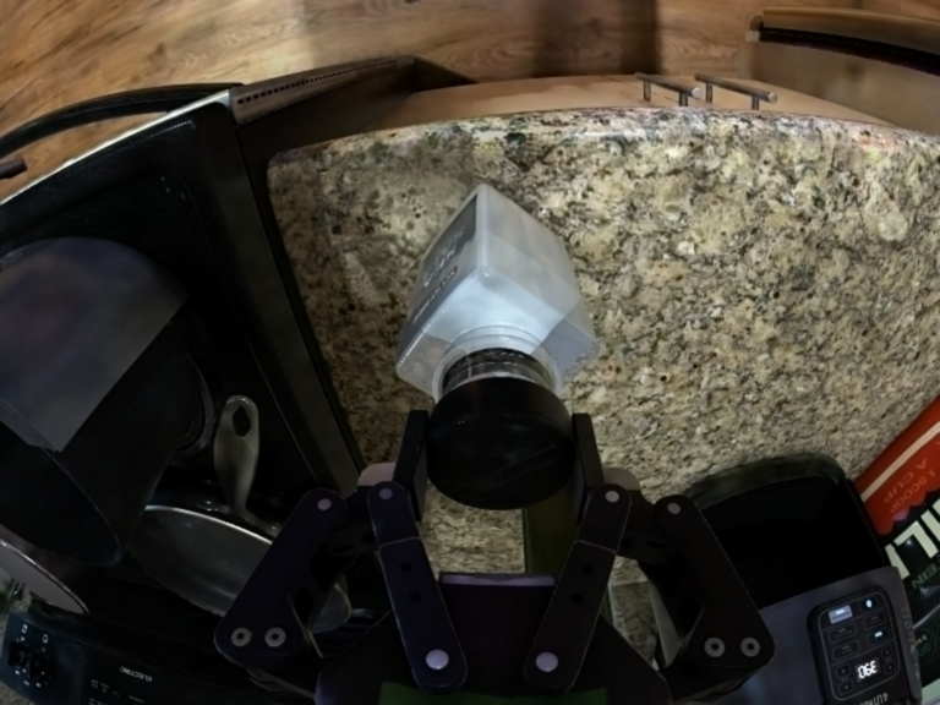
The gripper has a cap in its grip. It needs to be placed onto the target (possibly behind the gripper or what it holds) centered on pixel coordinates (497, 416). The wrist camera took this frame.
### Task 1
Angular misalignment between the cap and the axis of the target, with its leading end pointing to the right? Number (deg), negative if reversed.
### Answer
1
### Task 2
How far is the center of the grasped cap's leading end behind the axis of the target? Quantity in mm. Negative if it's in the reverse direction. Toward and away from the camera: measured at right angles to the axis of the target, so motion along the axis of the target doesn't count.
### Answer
-3.2
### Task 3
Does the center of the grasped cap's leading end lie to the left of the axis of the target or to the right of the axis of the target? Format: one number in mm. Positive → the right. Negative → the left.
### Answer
0.7
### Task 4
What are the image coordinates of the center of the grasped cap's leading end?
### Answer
(500, 430)
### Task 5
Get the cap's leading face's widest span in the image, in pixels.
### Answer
142 px
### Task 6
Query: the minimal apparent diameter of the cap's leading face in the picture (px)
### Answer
99 px
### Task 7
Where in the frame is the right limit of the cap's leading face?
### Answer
(571, 428)
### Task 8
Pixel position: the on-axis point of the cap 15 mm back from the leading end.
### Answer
(500, 460)
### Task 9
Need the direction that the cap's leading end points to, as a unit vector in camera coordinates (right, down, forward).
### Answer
[0.04, -0.60, 0.80]
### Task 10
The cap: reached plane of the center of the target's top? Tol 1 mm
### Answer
No
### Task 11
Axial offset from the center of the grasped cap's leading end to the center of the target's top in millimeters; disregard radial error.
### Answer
11.2 mm
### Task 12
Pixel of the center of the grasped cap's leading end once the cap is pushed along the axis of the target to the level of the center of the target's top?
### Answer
(499, 410)
